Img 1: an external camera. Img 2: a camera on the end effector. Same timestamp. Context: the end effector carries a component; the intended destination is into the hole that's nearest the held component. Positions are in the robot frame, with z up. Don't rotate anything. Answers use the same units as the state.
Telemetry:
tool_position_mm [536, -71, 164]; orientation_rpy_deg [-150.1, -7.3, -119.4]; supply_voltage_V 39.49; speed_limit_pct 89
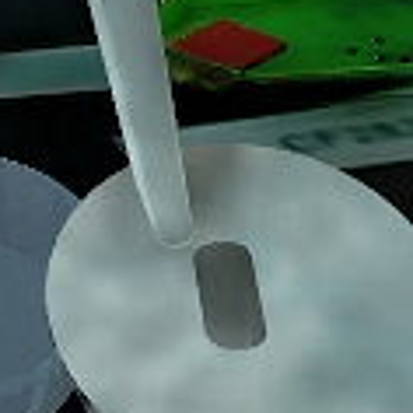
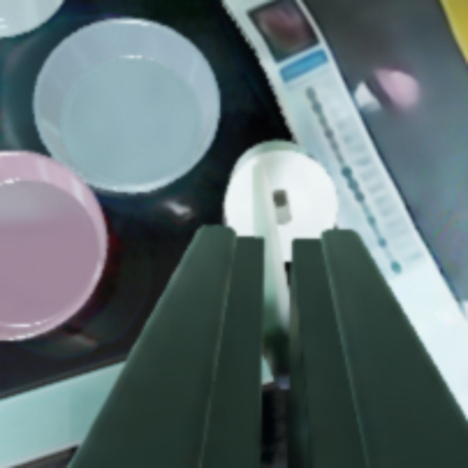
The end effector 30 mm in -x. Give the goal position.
[506, -71, 164]
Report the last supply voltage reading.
39.49 V
